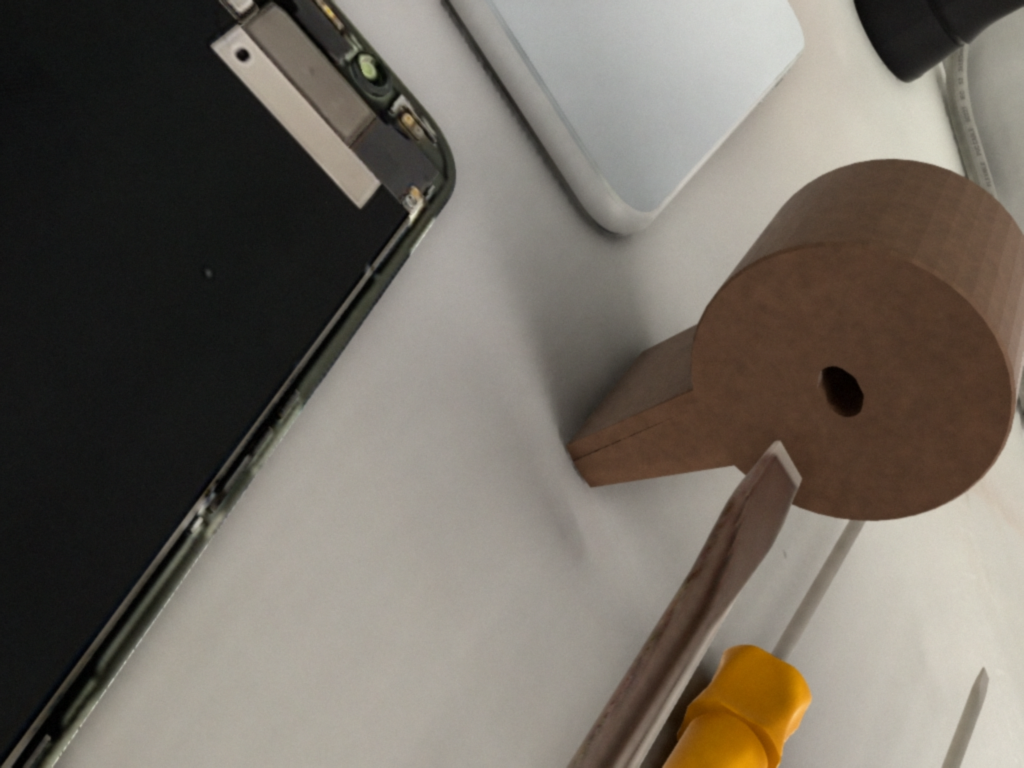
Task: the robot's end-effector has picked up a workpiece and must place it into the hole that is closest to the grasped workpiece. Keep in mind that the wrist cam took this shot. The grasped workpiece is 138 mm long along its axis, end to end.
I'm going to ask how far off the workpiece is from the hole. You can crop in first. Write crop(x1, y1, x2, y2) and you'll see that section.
crop(550, 250, 1020, 720)
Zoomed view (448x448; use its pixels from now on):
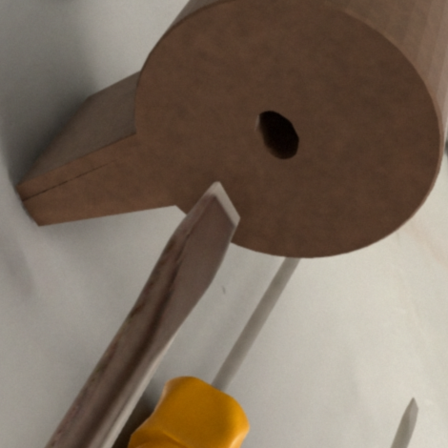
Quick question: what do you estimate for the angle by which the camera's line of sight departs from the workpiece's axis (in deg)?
47°
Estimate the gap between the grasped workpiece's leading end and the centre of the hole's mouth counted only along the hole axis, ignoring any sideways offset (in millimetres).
27.4 mm
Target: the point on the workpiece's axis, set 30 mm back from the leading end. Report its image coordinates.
[116, 383]
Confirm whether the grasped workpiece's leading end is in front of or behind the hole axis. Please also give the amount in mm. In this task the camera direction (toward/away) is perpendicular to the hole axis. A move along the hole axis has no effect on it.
in front, 5.5 mm
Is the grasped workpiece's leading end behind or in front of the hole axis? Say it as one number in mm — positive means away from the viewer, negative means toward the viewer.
-5.5
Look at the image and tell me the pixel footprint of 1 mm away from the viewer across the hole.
5.9
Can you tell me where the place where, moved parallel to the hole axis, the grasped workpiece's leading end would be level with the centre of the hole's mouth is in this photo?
[276, 99]
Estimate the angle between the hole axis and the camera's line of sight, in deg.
31°
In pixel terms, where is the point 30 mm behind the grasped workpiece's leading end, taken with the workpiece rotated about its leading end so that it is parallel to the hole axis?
[149, 360]
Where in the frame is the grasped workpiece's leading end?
[227, 200]
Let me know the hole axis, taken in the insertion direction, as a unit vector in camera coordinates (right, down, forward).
[0.46, -0.47, 0.76]
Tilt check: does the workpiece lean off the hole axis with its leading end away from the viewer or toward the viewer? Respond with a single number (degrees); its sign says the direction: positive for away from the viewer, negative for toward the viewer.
-11
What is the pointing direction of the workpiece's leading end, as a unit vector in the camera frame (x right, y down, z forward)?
[0.54, -0.58, 0.61]
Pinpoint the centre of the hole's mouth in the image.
[276, 135]
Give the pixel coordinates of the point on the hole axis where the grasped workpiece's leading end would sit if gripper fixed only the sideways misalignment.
[228, 240]
